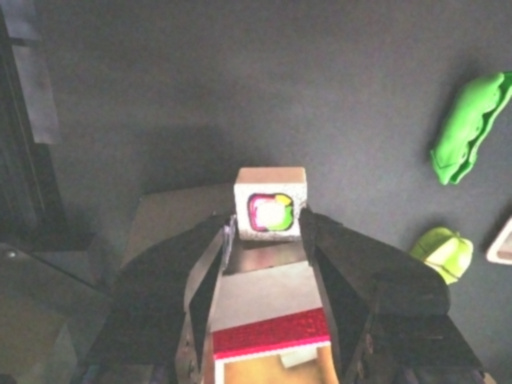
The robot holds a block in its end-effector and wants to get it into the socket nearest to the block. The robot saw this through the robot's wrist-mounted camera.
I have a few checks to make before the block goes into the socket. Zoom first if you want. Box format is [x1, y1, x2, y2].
[210, 120, 340, 250]
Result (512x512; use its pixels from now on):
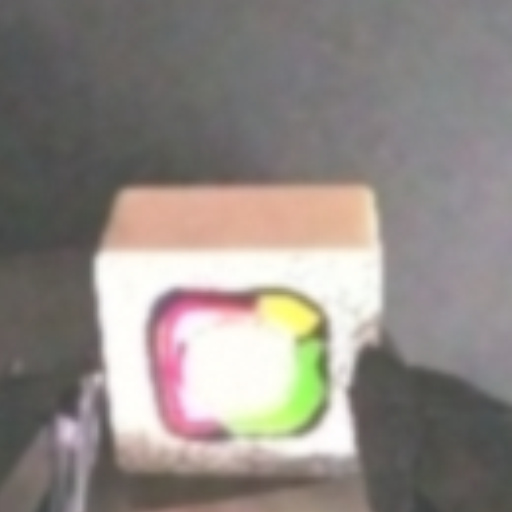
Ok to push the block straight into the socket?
Not yet. Roll the block 17° anticlockwise, as seen from its tail end. Then slide it straight in.
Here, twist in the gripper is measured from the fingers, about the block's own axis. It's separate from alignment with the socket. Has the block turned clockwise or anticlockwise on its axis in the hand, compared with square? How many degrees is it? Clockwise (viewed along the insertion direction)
clockwise, 6°
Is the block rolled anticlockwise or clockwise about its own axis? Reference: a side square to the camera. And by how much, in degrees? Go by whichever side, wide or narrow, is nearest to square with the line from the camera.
clockwise, 4°
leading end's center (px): (247, 432)
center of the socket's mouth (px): (246, 443)
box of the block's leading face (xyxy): [117, 391, 373, 479]
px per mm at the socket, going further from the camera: 4.1
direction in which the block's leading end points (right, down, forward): [0.05, 0.87, 0.49]
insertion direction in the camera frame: [0.06, 0.87, 0.50]
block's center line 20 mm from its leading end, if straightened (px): (243, 321)
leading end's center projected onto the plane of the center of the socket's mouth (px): (247, 441)
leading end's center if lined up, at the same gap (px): (245, 434)
